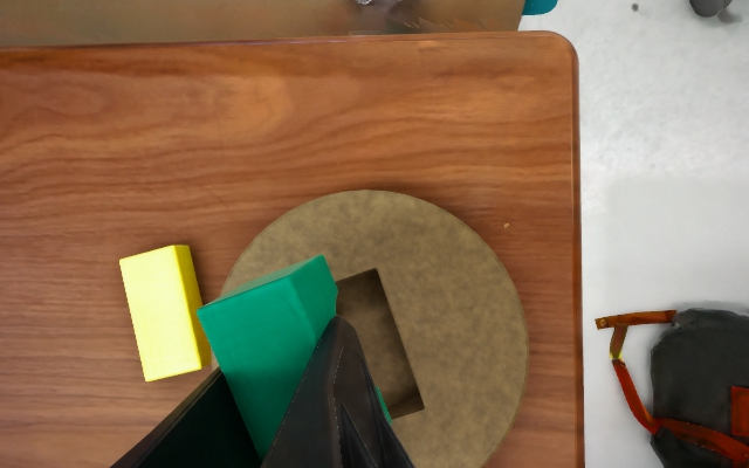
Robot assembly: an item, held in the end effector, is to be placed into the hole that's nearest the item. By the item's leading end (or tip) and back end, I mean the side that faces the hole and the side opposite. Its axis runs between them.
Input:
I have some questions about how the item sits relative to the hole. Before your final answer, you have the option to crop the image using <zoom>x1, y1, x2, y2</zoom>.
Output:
<zoom>210, 138, 540, 468</zoom>
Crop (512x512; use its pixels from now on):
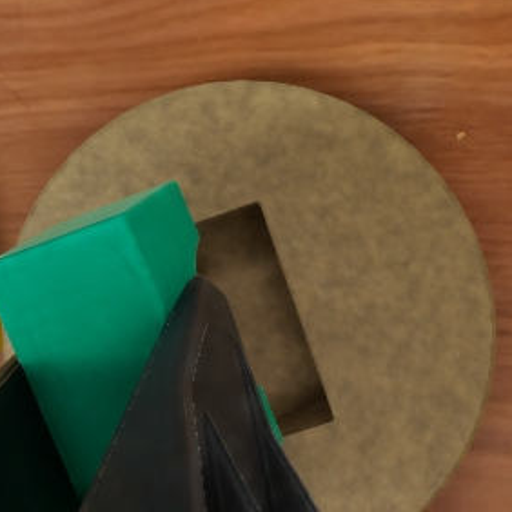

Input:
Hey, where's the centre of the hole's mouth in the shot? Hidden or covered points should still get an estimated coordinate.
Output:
(242, 327)

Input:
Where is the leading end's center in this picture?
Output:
(170, 331)

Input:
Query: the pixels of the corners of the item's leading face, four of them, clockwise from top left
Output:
(57, 223), (177, 177), (285, 440), (163, 473)

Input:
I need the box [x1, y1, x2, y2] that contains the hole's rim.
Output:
[152, 200, 335, 456]

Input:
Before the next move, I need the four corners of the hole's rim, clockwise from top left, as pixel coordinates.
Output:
(152, 237), (259, 200), (335, 420), (225, 456)

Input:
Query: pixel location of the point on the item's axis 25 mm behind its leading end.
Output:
(127, 391)

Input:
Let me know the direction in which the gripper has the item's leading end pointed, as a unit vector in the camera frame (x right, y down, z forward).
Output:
[0.18, -0.15, 0.97]

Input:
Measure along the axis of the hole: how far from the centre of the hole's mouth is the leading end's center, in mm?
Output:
Hard to tell when looking along the axis: probably 35 to 54 mm. A side view would settle it.

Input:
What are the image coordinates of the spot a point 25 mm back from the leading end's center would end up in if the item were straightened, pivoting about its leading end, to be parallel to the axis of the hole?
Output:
(141, 365)

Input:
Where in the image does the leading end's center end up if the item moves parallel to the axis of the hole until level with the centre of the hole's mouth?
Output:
(200, 296)

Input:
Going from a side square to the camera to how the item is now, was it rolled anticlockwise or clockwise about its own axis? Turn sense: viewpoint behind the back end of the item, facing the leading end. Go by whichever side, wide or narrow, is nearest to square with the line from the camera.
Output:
Clockwise

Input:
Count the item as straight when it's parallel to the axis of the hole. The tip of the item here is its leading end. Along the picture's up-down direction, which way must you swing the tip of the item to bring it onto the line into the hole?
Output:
Downward

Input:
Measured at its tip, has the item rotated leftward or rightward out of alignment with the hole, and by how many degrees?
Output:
Rightward, 6°

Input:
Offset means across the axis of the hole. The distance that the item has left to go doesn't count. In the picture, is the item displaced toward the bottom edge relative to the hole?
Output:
No
